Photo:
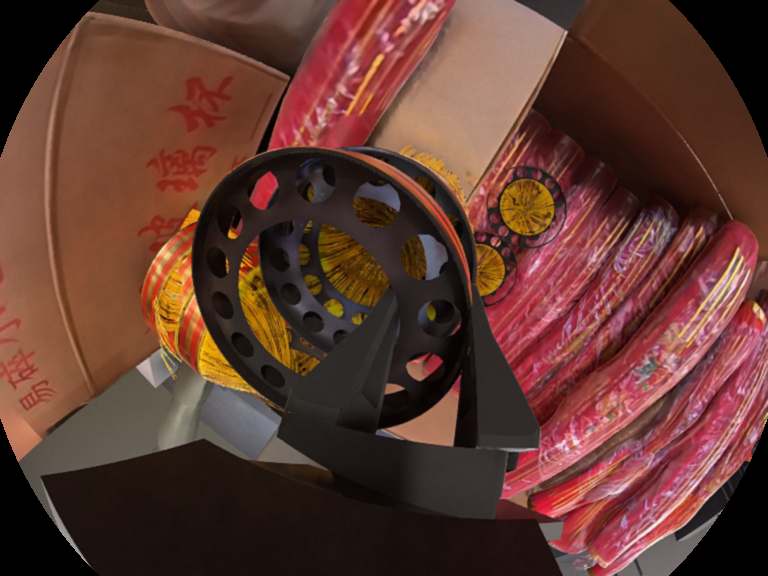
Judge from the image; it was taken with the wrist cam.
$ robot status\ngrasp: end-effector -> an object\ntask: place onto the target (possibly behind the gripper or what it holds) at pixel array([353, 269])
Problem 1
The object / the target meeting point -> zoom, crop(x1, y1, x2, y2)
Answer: crop(110, 50, 520, 460)
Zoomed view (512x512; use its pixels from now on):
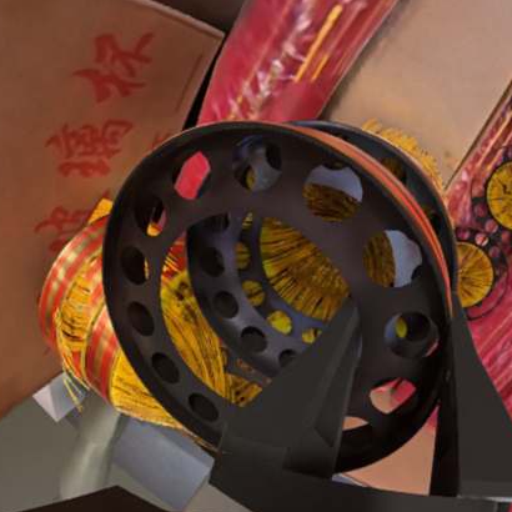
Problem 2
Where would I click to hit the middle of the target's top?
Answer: (304, 274)
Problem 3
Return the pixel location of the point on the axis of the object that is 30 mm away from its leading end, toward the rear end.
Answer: (239, 336)
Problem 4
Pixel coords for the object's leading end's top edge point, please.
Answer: (258, 124)
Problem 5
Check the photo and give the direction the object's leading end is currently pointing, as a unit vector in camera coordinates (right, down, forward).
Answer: [0.24, -0.39, 0.89]
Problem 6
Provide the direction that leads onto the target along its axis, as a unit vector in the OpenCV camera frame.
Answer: [0.24, -0.37, 0.89]
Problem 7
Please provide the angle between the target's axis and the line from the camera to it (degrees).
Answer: 28°
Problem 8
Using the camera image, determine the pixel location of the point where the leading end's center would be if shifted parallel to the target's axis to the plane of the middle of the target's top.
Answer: (295, 282)
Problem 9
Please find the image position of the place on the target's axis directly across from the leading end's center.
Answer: (279, 297)
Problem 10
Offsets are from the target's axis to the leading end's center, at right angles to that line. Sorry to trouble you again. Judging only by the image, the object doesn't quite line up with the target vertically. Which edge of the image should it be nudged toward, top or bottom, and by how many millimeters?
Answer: Top, 5.0 mm
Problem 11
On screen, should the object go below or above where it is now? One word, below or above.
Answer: above
